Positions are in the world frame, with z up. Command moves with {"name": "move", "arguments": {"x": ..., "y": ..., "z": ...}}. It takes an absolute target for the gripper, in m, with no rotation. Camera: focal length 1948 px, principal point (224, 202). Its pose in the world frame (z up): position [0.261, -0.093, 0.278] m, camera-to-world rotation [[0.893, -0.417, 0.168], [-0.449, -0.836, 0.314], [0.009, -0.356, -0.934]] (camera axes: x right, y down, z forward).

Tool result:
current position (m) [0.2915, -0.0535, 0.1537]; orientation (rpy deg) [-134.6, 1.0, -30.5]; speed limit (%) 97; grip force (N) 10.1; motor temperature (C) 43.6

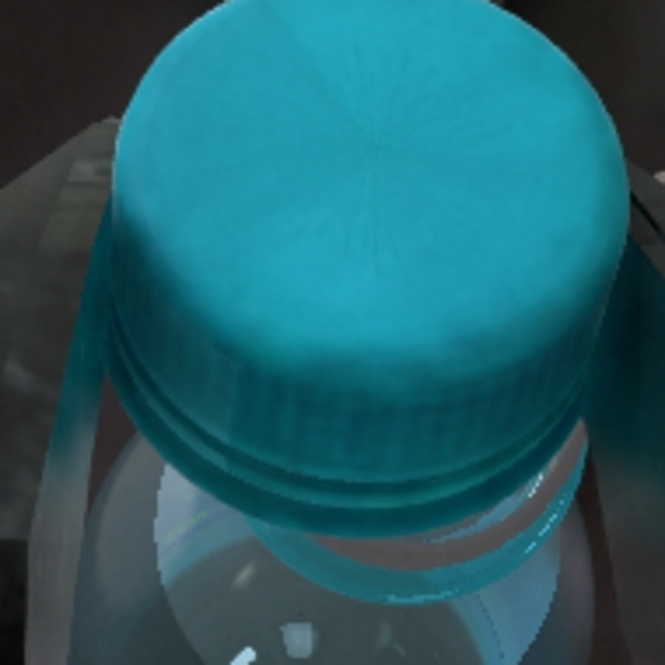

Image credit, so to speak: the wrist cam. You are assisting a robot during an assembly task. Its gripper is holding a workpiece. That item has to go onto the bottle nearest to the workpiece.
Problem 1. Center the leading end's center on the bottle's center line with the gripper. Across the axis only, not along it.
{"name": "move", "arguments": {"x": 0.2973, "y": -0.0554, "z": 0.1537}}
